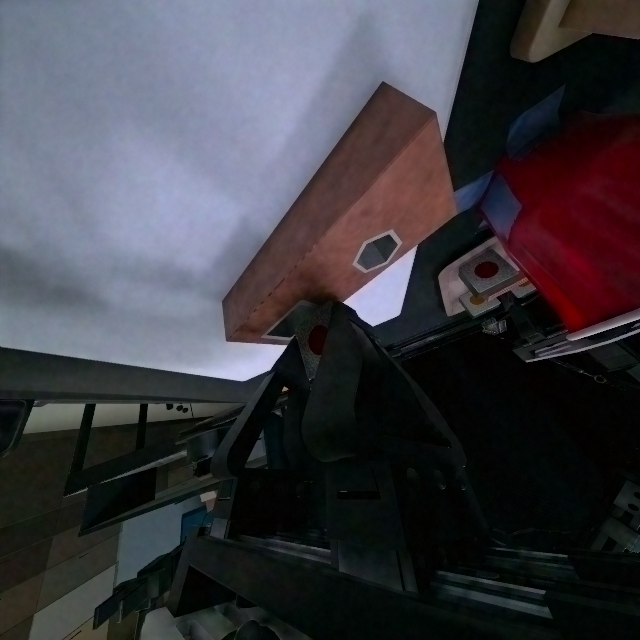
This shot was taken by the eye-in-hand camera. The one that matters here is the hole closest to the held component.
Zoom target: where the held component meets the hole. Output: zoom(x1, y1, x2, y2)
zoom(220, 200, 420, 400)
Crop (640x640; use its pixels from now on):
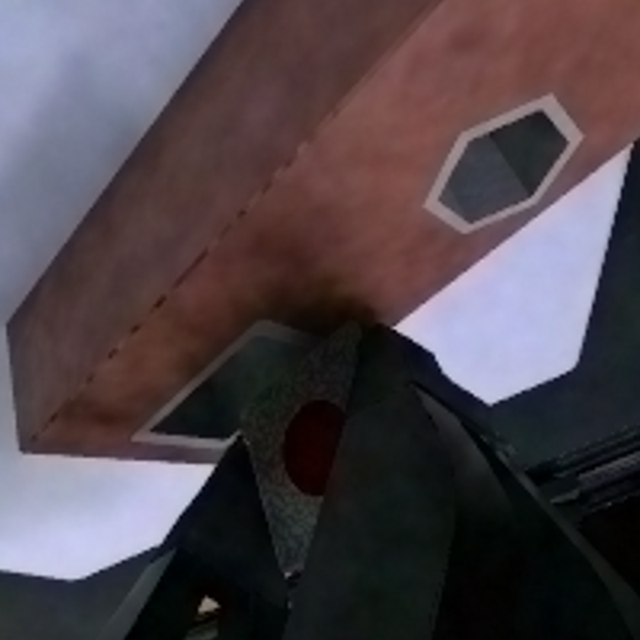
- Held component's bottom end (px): [321, 372]
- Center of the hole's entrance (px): [238, 394]
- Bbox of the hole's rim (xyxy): [146, 333, 332, 440]
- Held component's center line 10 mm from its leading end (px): [337, 411]
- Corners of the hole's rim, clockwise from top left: [146, 432], [255, 333], [332, 355], [226, 440]
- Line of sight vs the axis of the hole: 62°
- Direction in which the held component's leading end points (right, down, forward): [-0.33, -0.84, 0.42]
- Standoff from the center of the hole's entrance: 2 mm
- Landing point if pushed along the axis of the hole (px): [318, 364]
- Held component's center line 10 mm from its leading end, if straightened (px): [336, 411]
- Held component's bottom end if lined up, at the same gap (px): [241, 403]

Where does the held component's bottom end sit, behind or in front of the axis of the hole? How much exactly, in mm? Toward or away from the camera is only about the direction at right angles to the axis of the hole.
2 mm in front

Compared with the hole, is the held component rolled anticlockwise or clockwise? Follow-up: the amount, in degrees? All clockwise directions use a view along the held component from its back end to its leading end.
0°

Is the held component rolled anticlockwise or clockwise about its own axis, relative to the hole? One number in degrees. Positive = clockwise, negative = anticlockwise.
0

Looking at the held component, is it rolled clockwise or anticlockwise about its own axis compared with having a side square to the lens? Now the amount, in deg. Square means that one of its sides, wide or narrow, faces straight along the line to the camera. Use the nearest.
33° anticlockwise

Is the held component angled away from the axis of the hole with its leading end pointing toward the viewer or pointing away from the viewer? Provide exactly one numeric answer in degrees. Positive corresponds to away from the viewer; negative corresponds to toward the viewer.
-2

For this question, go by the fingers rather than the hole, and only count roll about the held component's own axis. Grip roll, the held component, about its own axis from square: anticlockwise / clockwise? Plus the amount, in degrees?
3° clockwise
